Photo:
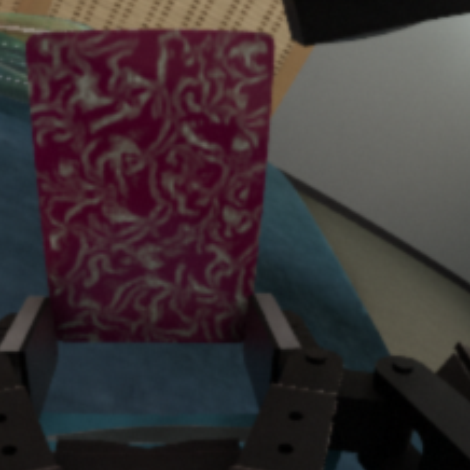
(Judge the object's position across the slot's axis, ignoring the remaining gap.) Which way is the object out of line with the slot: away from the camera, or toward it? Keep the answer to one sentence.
It is out of line away from the camera.

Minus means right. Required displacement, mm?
-7.4 mm

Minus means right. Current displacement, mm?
7.4 mm

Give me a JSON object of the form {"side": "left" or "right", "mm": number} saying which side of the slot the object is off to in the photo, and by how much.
{"side": "left", "mm": 7.4}
